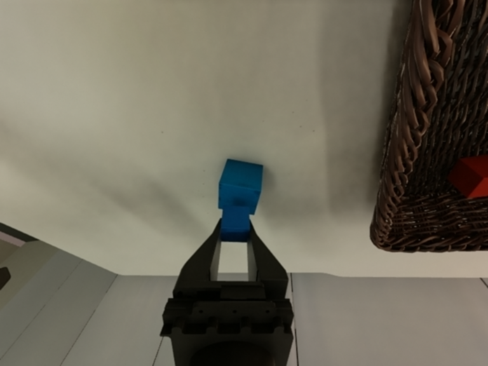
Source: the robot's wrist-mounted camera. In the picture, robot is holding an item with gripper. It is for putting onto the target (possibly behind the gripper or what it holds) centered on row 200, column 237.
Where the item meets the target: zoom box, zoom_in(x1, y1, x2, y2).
zoom_in(180, 160, 280, 260)
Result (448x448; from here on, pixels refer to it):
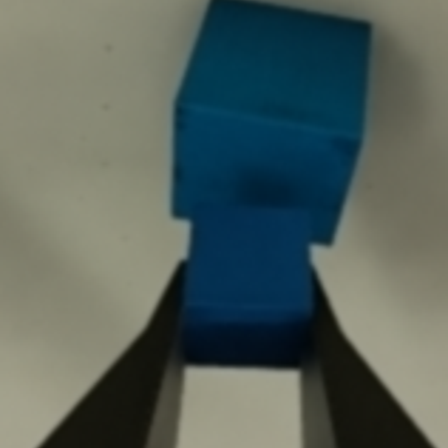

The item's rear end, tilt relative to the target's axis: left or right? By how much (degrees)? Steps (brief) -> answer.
Leading end at (247, 239)
20 mm back along its center line: (245, 307)
If it were straight, that would be at (234, 307)
The difference has a component of 11.3 px right
At about 4.09 px/mm, that's 11.3 / 4.09 = 2.8 mm
Its rear end leans asin(2.8 / 20) = 8° that way, so its leading end points left
Answer: 8° right

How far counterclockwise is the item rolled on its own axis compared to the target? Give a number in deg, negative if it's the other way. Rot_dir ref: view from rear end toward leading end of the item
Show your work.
Across its leading end, its midline runs from (192, 237) to (302, 242)
Matched to the target, that would run from (192, 236) to (302, 243)
So it's rolled about 2° counterclockwise
Answer: 2

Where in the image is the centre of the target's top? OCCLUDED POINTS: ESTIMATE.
(259, 182)

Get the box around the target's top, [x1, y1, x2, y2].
[169, 102, 365, 250]

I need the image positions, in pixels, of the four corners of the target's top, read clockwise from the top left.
(172, 102), (365, 138), (332, 250), (169, 219)

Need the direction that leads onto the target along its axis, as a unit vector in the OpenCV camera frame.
[0.13, -0.68, 0.72]

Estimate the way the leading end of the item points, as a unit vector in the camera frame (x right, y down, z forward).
[-0.01, -0.69, 0.72]

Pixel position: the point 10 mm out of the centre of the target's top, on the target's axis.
(253, 210)

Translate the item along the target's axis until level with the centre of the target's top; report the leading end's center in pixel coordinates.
(258, 187)

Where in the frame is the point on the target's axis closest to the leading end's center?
(248, 235)
